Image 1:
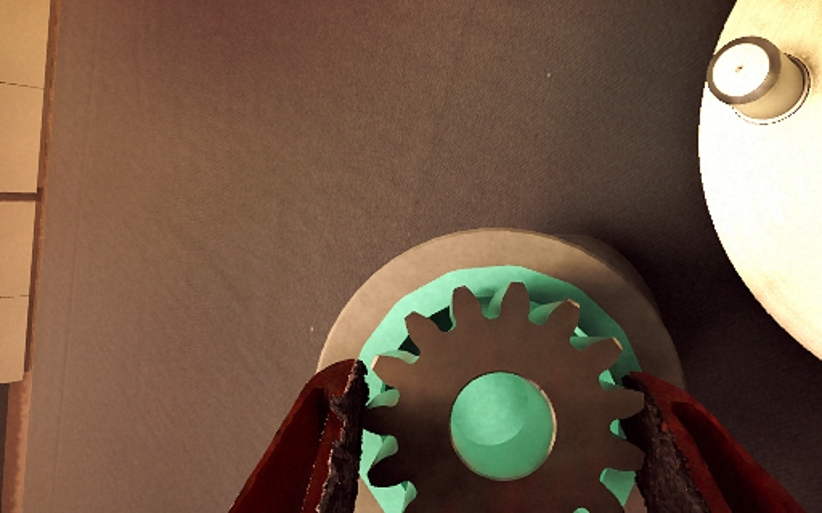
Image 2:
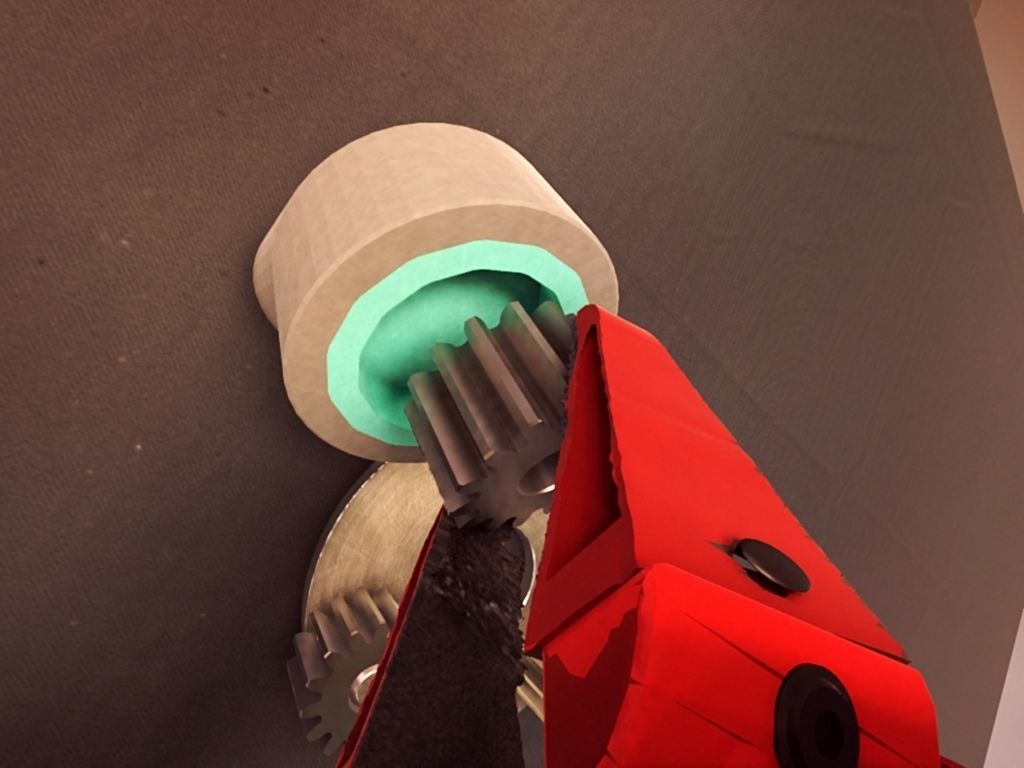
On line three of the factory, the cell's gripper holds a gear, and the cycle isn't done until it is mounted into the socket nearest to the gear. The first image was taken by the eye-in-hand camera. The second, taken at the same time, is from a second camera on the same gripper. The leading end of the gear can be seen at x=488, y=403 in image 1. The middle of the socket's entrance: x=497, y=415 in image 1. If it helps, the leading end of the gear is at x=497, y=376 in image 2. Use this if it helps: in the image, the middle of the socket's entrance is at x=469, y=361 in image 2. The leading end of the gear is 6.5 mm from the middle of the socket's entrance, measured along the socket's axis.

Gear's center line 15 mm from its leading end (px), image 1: x=495, y=415
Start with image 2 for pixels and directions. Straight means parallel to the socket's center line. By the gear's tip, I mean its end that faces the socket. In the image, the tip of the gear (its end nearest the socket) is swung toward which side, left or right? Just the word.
left
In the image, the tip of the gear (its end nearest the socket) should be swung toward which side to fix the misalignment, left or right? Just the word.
right
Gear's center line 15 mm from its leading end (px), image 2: x=529, y=429
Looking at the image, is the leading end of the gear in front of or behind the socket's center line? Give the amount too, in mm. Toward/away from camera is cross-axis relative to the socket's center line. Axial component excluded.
Behind, 1 mm
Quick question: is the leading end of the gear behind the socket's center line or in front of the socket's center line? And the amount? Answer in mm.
Behind, 1 mm
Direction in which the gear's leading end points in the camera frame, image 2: [-0.44, -0.72, 0.54]
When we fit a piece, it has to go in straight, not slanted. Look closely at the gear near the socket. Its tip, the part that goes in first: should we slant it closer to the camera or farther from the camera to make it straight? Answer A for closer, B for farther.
B
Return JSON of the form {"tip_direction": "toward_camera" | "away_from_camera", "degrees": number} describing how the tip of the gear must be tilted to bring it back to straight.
{"tip_direction": "away_from_camera", "degrees": 4}
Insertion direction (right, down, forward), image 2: [-0.36, -0.71, 0.61]
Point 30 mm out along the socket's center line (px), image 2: x=519, y=471
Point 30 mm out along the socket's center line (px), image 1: x=515, y=465
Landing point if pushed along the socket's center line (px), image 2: x=487, y=356
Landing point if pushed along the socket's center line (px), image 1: x=485, y=396
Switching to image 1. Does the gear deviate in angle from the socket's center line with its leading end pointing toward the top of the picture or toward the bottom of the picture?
Down
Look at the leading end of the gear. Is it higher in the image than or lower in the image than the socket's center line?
Higher
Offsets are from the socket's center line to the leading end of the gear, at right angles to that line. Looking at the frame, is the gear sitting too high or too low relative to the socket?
Too high
